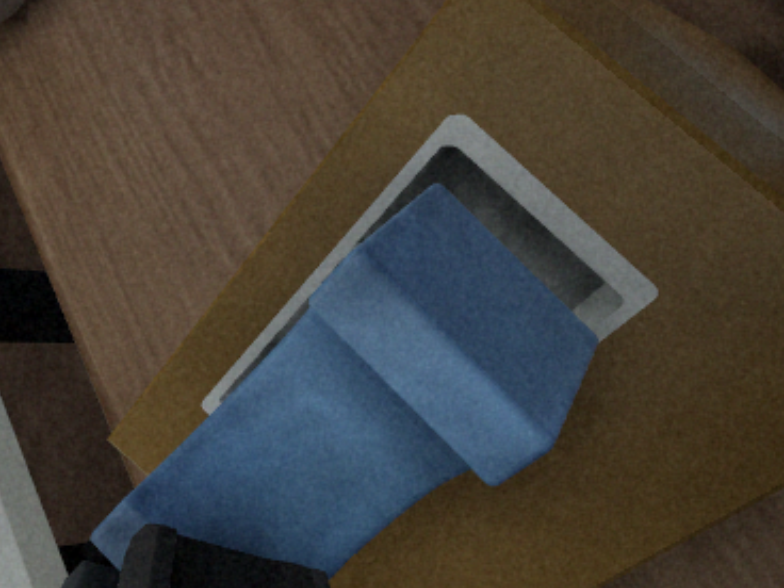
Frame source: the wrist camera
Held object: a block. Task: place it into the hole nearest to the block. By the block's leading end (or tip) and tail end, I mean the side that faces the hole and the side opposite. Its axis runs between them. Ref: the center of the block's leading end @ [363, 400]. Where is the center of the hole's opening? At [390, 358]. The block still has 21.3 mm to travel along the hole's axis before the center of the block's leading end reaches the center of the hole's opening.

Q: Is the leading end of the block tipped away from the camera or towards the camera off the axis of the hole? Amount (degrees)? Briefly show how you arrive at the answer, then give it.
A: Leading end at [363, 400]
30 mm back along its center line: [290, 502]
If it were straight, that would be at [285, 518]
The difference has a component of 14.9 px towards the camera
At about 5.79 px/mm, that's 14.9 / 5.79 = 2.6 mm
Its tail end leans asin(2.6 / 30) = 5° that way, so its leading end points away from the camera
So: Away, 5°
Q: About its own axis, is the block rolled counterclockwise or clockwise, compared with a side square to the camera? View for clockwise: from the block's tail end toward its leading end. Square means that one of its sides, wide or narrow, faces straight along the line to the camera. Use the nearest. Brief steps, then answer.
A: Across its leading end, its midline runs from [291, 334] to [436, 468]
Square to the camera, that would run from [282, 346] to [447, 457]
So it's rolled about 10° clockwise
So: Clockwise
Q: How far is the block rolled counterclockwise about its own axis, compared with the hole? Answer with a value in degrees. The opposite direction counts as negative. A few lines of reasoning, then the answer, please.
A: Across its leading end, its midline runs from [291, 334] to [436, 468]
Matched to the hole, that would run from [290, 335] to [437, 467]
So it's rolled about 1° clockwise
So: -1
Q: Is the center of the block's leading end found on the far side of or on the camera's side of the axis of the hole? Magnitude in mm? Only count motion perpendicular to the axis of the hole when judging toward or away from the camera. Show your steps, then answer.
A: Leading end at [363, 400], hole at [390, 358]
Gap along the axis ≈ 21.3 mm
Pushed straight in, it lands at [405, 337]
Its miss has a component of 25.6 px towards the camera
Scale that way ≈ 5.16 px/mm
Offset = 25.6 / 5.16 = 5.0 mm
So: Camera's side, 5.0 mm
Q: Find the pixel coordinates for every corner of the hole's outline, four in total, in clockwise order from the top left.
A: [447, 139], [634, 296], [348, 523], [214, 404]
